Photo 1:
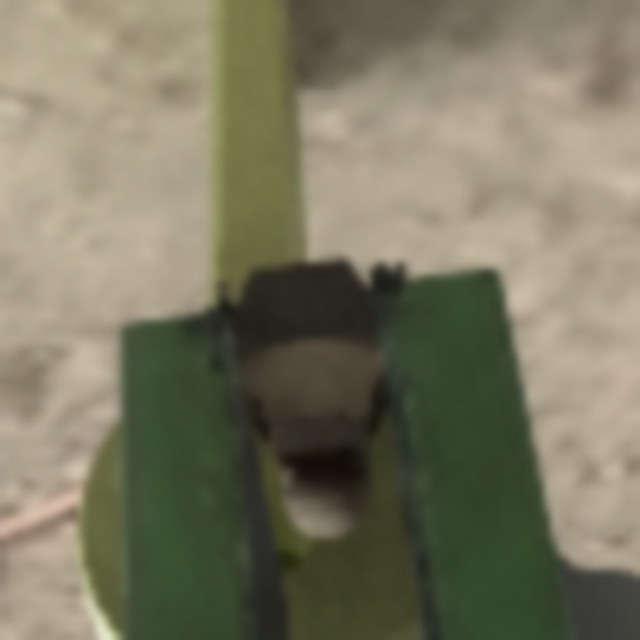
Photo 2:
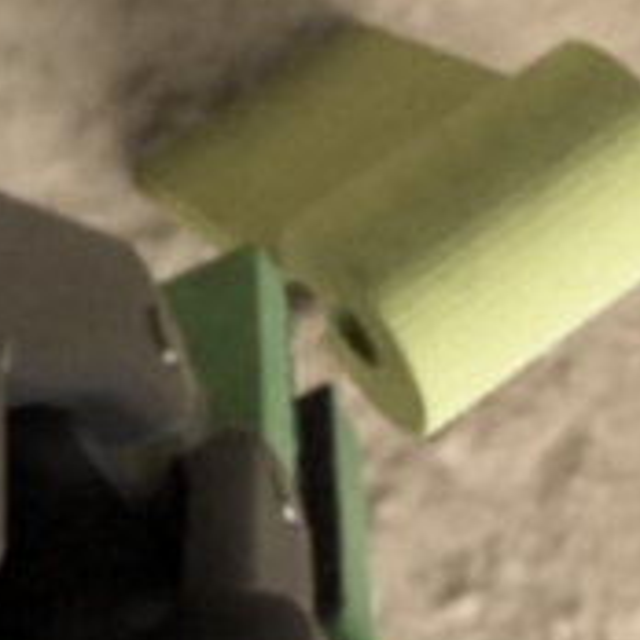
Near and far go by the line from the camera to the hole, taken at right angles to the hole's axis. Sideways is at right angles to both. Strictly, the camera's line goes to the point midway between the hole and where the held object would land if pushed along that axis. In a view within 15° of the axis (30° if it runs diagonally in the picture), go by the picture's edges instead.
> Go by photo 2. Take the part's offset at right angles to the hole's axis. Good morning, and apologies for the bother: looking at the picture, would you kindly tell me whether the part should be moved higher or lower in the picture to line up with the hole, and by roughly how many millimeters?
Lower, by 4.5 mm
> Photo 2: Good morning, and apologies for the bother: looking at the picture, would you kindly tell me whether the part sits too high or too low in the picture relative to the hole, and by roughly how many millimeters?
Too high, by 4.5 mm
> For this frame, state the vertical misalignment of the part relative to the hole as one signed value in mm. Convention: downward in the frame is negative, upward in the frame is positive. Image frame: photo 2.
+4.5 mm
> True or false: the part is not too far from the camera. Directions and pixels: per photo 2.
True
